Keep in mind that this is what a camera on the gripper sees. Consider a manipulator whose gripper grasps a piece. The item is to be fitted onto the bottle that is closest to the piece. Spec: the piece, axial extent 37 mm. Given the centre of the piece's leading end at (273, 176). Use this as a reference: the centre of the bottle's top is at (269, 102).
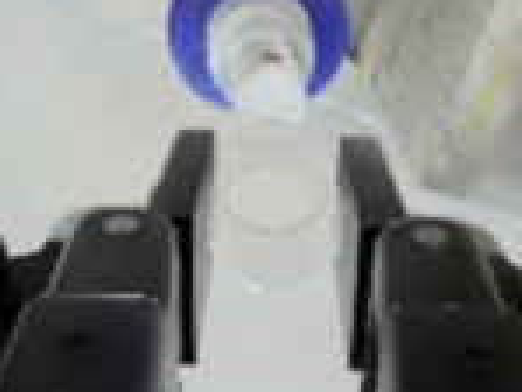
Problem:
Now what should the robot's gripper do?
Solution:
Swing the piece's rear end 15 degrees farther from the camera, pivoting on its leading end. Shift the piece 7.7 mm closer to the camera. Then slide it straight on.
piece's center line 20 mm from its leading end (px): (274, 201)
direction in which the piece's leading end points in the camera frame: [-0.07, -0.22, 0.97]
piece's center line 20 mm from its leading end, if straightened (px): (279, 228)
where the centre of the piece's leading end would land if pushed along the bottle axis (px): (268, 135)
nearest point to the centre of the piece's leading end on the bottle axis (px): (275, 140)
